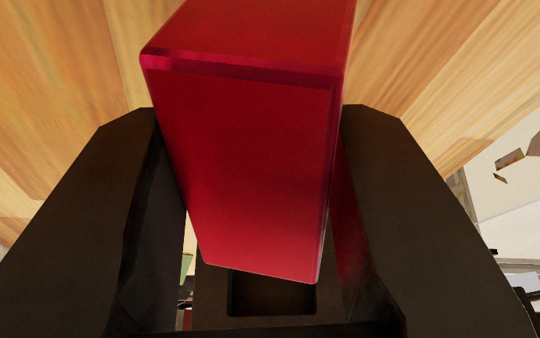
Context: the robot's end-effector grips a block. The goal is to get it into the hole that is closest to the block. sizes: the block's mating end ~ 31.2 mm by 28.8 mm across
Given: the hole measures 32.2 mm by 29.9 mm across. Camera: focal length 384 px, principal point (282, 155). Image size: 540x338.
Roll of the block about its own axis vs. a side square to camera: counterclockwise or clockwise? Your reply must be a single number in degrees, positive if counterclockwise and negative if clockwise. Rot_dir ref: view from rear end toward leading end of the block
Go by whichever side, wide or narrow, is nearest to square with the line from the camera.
-15.4
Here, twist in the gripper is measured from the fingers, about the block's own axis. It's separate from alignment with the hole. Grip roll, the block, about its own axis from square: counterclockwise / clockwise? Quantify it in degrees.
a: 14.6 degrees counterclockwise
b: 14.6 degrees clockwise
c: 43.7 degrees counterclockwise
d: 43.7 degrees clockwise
b
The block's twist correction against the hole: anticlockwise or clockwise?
The twist correction is anticlockwise.
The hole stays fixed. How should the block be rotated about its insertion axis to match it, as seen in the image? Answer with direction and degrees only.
counterclockwise 13.1 degrees
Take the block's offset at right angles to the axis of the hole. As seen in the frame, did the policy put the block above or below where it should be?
Above
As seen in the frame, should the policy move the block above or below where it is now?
Below
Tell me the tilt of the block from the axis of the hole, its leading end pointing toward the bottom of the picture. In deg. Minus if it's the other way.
15.4
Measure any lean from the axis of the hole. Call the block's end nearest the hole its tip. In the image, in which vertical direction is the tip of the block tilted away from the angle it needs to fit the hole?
Down
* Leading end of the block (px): (272, 223)
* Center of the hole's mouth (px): (271, 265)
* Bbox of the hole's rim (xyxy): [226, 219, 317, 317]
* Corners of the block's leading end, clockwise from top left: (237, 173), (332, 188), (316, 288), (202, 265)
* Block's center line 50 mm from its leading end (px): (264, 67)
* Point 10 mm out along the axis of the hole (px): (269, 259)
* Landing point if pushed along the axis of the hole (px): (276, 253)
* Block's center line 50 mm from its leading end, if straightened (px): (259, 125)
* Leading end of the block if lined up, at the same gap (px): (265, 238)
